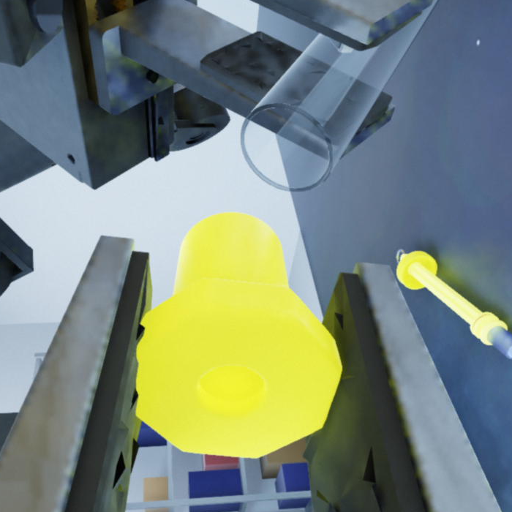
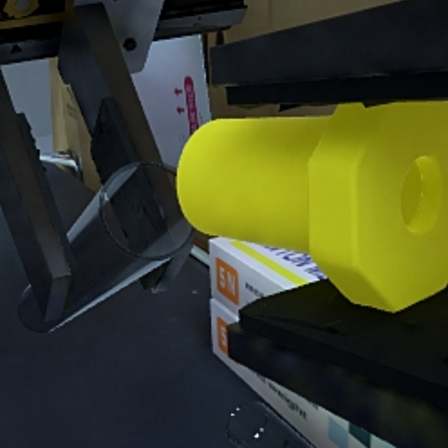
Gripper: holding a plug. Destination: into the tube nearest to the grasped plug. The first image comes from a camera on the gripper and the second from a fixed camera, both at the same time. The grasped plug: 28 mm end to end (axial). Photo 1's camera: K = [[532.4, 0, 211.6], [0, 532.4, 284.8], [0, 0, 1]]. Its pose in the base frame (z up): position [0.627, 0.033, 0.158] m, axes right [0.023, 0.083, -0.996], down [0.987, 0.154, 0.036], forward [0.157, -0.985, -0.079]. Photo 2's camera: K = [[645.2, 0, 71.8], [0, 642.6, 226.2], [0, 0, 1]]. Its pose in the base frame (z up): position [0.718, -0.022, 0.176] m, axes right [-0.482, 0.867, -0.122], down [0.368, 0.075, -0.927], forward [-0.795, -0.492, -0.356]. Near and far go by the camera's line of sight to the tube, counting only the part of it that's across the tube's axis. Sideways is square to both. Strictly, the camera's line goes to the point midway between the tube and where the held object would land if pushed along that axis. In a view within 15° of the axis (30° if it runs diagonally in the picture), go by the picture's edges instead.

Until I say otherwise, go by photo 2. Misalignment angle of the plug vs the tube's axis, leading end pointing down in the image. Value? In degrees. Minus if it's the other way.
-19
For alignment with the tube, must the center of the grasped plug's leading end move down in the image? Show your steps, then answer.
Leading end at (217, 177), tube at (149, 210)
Gap along the axis ≈ 28.3 mm
Pushed straight in, it lands at (155, 227)
Its miss has a component of 17.3 px down in the image
Scale that way ≈ 5.33 px/mm
Offset = 17.3 / 5.33 = 3.2 mm
Answer: No
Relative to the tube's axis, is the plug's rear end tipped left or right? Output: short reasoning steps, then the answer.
Leading end at (217, 177)
20 mm back along its center line: (348, 188)
If it were straight, that would be at (291, 119)
The difference has a component of 66.0 px right
At about 8.29 px/mm, that's 66.0 / 8.29 = 8.0 mm
Its rear end leans asin(8.0 / 20) = 24° that way, so its leading end points left
Answer: Right
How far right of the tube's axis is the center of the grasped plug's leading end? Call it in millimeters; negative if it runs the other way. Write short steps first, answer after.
Leading end at (217, 177), tube at (149, 210)
Gap along the axis ≈ 28.3 mm
Pushed straight in, it lands at (155, 227)
Its miss has a component of 5.3 px right
Scale that way ≈ 5.33 px/mm
Offset = 5.3 / 5.33 = 1.0 mm
Answer: 1.0
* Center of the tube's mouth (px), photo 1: (284, 151)
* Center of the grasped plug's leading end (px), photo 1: (231, 256)
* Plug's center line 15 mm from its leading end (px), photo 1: (231, 317)
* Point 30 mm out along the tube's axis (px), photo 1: (206, 256)
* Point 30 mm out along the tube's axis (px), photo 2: (214, 150)
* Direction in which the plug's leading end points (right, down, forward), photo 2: [-0.55, -0.13, 0.83]
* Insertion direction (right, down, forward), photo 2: [-0.18, 0.25, 0.95]
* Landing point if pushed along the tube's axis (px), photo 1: (301, 157)
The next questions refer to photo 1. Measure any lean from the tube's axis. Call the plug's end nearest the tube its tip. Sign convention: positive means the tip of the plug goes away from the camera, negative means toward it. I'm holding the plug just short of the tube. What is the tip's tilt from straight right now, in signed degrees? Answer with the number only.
26
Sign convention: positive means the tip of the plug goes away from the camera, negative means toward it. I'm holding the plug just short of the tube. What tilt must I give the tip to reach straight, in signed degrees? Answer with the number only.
-26
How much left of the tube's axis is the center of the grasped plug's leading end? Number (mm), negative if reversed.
-3.2
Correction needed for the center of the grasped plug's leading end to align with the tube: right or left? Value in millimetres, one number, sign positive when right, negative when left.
-3.2
